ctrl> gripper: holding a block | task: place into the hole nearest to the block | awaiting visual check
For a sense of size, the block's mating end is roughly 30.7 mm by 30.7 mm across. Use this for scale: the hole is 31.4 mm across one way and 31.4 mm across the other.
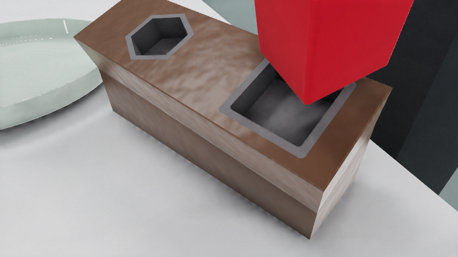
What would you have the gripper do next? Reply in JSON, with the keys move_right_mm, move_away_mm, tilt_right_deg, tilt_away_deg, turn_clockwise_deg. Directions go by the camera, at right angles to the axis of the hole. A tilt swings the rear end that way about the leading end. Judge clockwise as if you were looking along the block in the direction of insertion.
{"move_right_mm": -10.8, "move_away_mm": -7.2, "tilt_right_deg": 0, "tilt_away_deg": 0, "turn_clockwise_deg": -25}
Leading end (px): (319, 56)
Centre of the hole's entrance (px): (285, 97)
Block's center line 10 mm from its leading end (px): (322, 32)
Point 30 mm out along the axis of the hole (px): (284, 33)
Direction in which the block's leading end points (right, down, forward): [0.18, 0.52, 0.83]
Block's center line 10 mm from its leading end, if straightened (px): (322, 32)
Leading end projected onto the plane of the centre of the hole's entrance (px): (315, 82)
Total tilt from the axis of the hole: 0°
